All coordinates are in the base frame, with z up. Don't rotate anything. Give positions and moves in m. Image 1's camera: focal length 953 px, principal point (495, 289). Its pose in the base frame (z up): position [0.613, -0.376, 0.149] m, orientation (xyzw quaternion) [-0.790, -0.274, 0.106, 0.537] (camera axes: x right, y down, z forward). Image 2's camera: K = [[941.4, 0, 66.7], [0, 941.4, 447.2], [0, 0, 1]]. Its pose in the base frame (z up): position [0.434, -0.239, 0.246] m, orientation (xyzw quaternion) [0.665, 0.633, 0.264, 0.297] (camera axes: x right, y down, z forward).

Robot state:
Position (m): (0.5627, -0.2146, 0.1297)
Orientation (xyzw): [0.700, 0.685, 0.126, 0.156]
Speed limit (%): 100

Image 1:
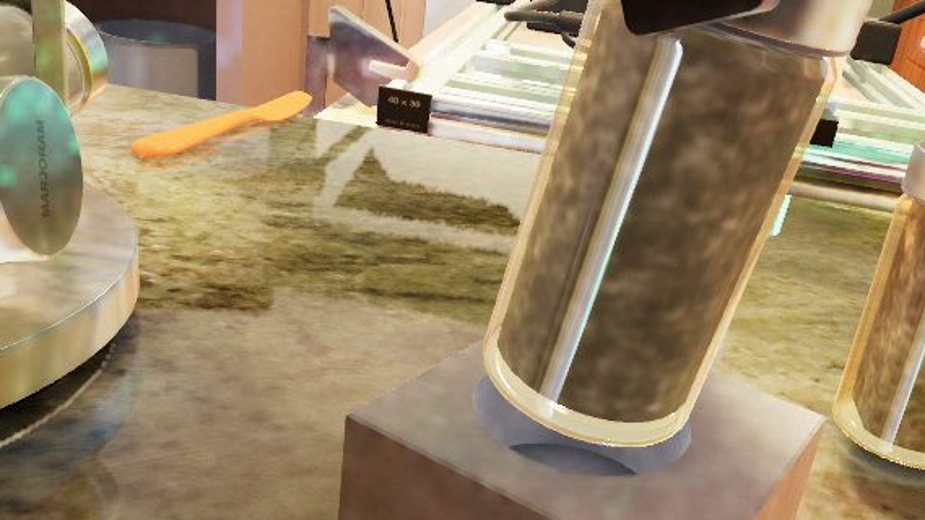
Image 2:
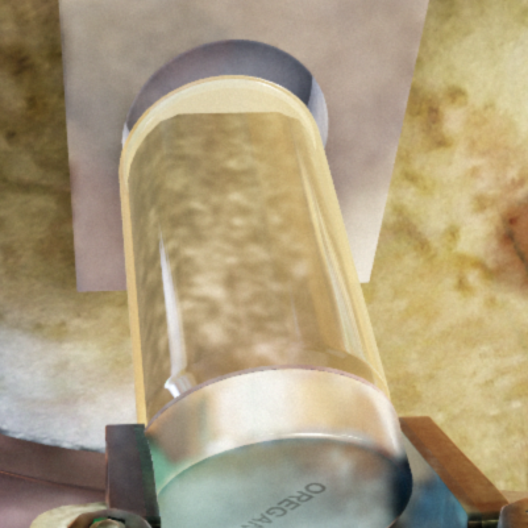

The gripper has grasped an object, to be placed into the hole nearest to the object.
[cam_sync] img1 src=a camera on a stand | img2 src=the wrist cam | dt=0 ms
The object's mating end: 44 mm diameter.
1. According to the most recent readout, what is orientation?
[0.700, 0.685, 0.126, 0.156]
